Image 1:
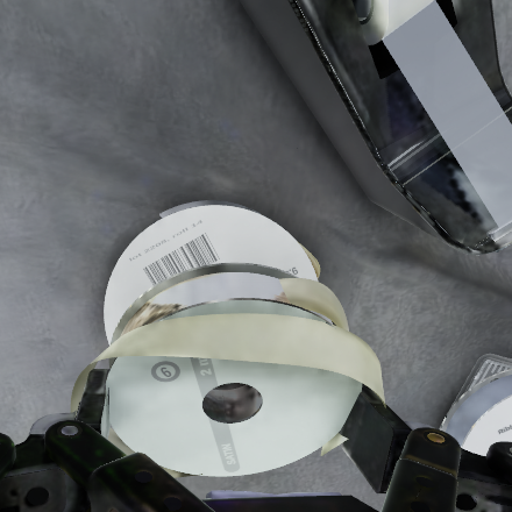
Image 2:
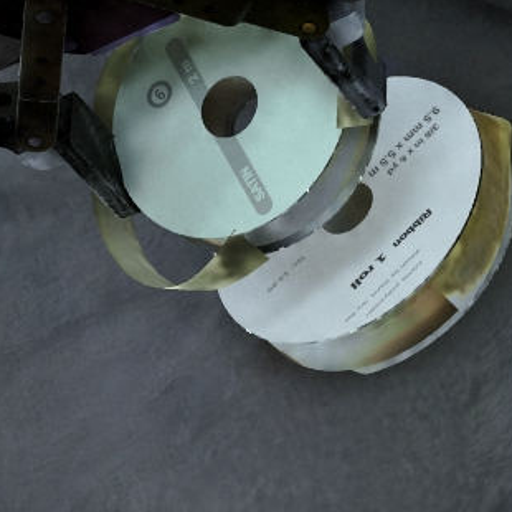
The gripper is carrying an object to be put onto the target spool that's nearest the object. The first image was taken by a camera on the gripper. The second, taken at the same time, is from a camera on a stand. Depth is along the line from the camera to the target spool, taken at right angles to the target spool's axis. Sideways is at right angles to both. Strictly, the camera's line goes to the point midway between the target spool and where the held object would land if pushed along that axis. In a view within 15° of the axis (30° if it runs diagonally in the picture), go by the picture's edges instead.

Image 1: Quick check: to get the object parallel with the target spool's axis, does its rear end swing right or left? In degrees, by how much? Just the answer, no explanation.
right, 7°
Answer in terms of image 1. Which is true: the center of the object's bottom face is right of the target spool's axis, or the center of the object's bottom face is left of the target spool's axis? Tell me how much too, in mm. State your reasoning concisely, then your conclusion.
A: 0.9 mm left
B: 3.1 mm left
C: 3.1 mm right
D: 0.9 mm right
Leading end at [225, 362], target spool at [213, 319]
Gap along the axis ≈ 45.9 mm
Pushed straight on, it lands at [211, 320]
Its miss has a component of 2.0 px left
Scale that way ≈ 2.22 px/mm
Offset = 2.0 / 2.22 = 0.9 mm
=> A
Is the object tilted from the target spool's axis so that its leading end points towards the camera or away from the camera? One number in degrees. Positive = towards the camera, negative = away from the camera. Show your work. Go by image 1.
Leading end at [225, 362]
30 mm back along its center line: [235, 428]
If it were straight, that would be at [239, 404]
The difference has a component of 24.7 px away from the camera
At about 2.82 px/mm, that's 24.7 / 2.82 = 8.8 mm
Its rear end leans asin(8.8 / 30) = 17° that way, so its leading end points towards the camera
=> +17
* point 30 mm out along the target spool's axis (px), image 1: [221, 344]
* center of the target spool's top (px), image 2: [344, 207]
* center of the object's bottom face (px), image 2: [262, 126]
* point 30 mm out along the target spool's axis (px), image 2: [292, 153]
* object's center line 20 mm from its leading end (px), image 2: [228, 106]
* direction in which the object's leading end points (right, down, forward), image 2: [0.48, 0.28, 0.83]
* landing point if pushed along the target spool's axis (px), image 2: [342, 209]
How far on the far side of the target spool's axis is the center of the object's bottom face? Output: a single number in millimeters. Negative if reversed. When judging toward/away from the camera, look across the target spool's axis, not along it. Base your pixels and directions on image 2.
0.0
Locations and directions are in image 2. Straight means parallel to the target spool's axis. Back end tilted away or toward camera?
toward
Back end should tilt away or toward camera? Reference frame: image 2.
away
